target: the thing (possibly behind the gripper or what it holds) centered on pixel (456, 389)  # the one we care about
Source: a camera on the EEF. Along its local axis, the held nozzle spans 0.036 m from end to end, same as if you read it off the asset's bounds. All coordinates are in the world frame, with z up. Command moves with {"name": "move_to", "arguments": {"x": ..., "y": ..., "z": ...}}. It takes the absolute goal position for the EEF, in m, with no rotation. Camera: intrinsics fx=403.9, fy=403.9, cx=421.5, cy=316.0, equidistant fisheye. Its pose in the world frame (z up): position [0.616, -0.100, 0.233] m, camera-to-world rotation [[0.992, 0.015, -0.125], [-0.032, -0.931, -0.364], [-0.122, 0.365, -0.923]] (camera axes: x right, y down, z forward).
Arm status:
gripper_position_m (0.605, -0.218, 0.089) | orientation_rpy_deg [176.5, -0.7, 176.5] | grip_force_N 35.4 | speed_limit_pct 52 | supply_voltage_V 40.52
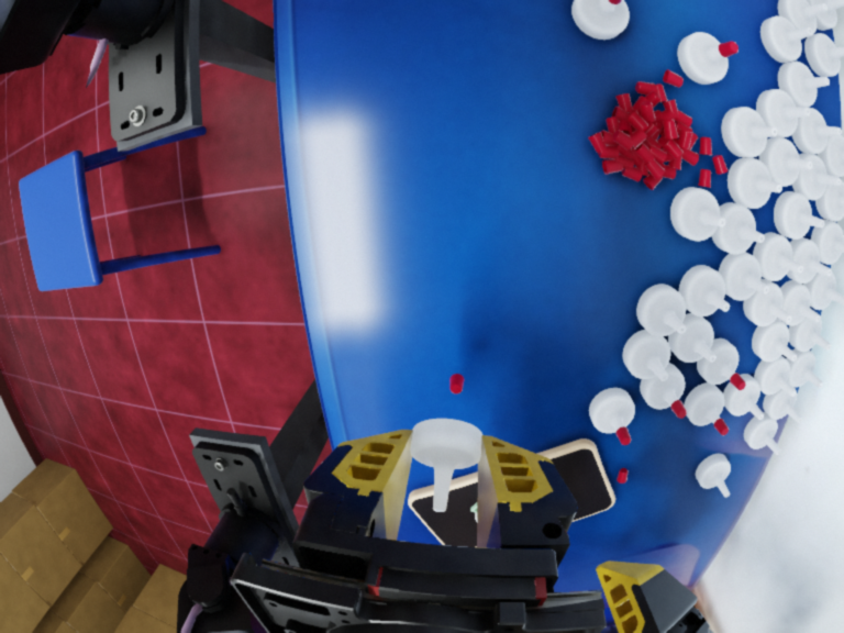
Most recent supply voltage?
40.52 V
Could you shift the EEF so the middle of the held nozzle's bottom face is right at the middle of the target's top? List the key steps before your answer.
Now at (0.605, -0.218, 0.089)
Move by (0.002, -0.004, -0.047)
x: 0.605 + 0.002 = 0.607
y: -0.218 - 0.004 = -0.222
z: 0.089 - 0.047 = 0.042
=> {"name": "move_to", "arguments": {"x": 0.607, "y": -0.222, "z": 0.042}}
